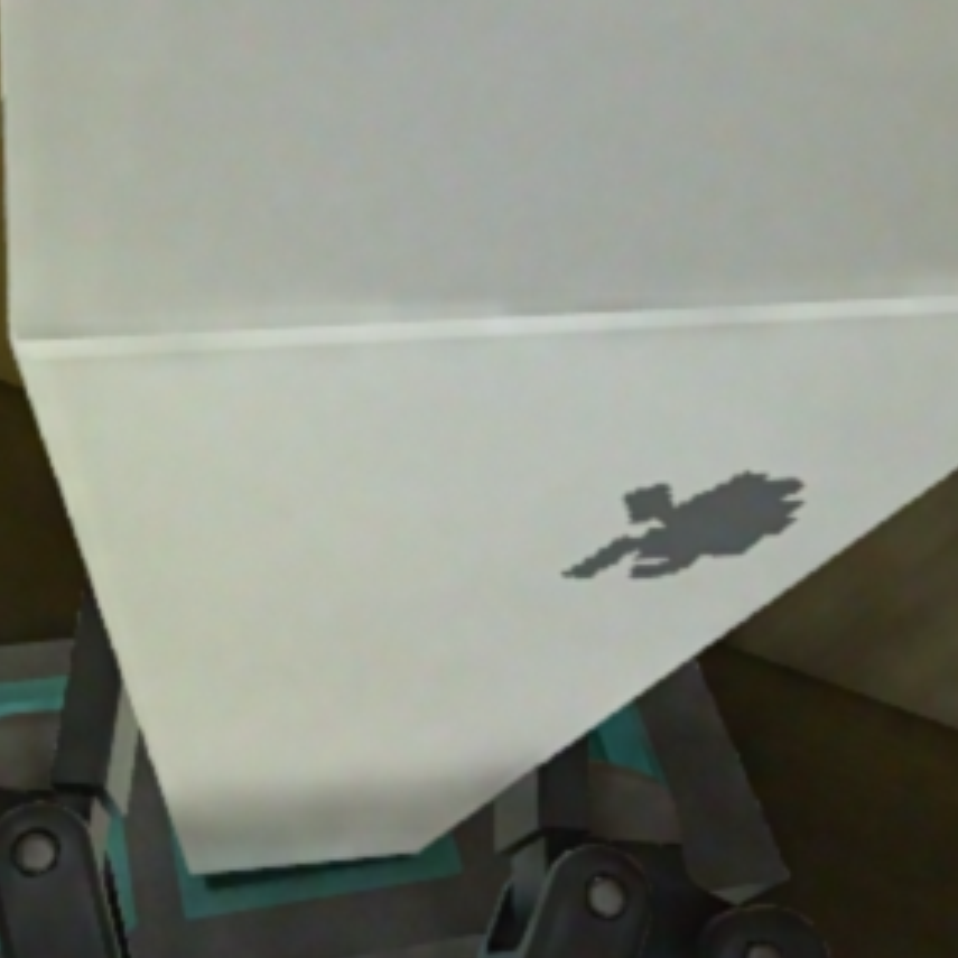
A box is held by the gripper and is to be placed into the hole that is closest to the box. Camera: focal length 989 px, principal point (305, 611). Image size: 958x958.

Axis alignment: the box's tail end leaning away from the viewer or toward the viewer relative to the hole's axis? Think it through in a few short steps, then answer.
If it were straight, the box would be seen about 23° from end-on
It's seen about 13° from end-on
Its tail end leans 23 - 13 = 10° toward the viewer, so its leading end points away from the viewer
Answer: Toward
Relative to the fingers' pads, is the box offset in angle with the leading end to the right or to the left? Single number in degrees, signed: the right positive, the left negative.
0
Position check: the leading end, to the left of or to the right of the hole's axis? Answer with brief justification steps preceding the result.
Leading end at (291, 753), hole at (298, 766)
Gap along the axis ≈ 5.2 mm
Pushed straight in, it lands at (289, 762)
Its miss has a component of 10.3 px to the left
Scale that way ≈ 4.69 px/mm
Offset = 10.3 / 4.69 = 2.2 mm
Answer: Left
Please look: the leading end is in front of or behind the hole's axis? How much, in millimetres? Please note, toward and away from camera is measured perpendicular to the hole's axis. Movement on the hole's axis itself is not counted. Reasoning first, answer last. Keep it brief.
Leading end at (291, 753), hole at (298, 766)
Gap along the axis ≈ 5.2 mm
Pushed straight in, it lands at (289, 762)
Its miss has a component of 1.1 px away from the viewer
Scale that way ≈ 4.37 px/mm
Offset = 1.1 / 4.37 = 0.3 mm
Answer: 0.3 mm behind
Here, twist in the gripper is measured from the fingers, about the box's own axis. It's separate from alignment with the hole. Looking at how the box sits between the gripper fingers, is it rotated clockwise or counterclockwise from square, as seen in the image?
Counterclockwise
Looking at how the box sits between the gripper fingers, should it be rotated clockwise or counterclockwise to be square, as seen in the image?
Clockwise
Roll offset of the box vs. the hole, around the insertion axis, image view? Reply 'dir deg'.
cw 4
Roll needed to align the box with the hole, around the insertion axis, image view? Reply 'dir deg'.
ccw 4
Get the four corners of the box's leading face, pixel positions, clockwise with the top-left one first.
(170, 658), (389, 642), (419, 852), (184, 875)
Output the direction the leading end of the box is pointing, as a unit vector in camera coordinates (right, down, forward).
[-0.07, 0.36, 0.93]
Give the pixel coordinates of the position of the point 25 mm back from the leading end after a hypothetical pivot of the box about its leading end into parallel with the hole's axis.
(306, 701)
